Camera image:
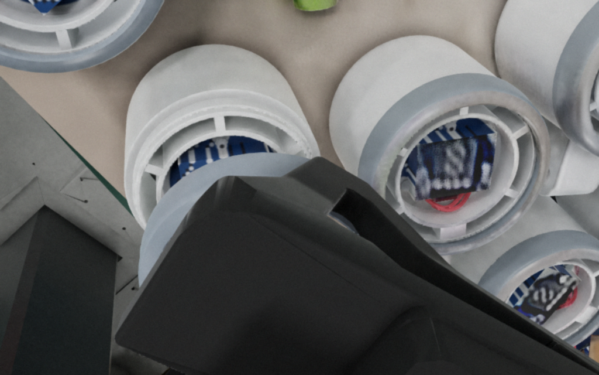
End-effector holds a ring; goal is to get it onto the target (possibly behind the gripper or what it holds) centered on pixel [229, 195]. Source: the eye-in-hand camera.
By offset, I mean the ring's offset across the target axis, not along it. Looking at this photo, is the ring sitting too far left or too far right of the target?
It's sitting too far right.

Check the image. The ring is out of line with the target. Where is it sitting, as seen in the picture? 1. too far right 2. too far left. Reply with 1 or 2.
1

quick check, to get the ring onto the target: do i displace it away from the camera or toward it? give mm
toward the camera, 1.5 mm

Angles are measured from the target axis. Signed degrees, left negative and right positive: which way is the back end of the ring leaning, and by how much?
-10°

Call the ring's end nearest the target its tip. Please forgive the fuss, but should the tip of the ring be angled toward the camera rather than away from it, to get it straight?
Yes

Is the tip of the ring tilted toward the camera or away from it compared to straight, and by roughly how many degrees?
Away from the camera, 3°
